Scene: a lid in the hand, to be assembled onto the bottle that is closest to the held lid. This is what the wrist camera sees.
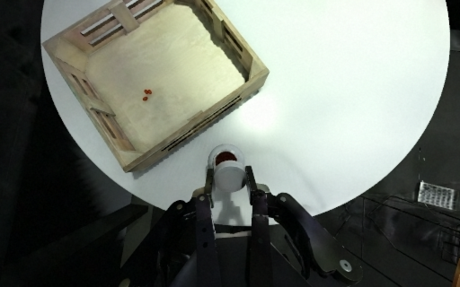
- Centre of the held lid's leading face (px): (230, 173)
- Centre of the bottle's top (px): (225, 163)
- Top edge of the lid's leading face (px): (230, 160)
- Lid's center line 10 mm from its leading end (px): (230, 179)
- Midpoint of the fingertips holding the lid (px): (230, 172)
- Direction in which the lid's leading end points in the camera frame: [-0.03, -0.45, 0.89]
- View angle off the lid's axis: 39°
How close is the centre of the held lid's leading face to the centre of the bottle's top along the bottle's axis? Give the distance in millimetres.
Can't tell exactly from nearly end-on: about 3 to 22 mm. A side view would help.
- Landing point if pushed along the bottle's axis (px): (230, 172)
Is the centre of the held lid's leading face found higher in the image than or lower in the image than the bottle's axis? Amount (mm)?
Lower, 12.4 mm
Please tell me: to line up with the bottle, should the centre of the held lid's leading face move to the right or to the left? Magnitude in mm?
Left, 5.7 mm
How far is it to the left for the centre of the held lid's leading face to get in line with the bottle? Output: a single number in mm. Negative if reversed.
5.7
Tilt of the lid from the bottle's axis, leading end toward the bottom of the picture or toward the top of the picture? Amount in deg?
Unclear from this view: probably between 44° up and 16° up. A closer look or another angle would help.
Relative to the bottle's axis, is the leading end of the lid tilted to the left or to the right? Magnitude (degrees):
Hard to tell from this view: probably between 12° left and 16° right. A closer look or another angle would help.
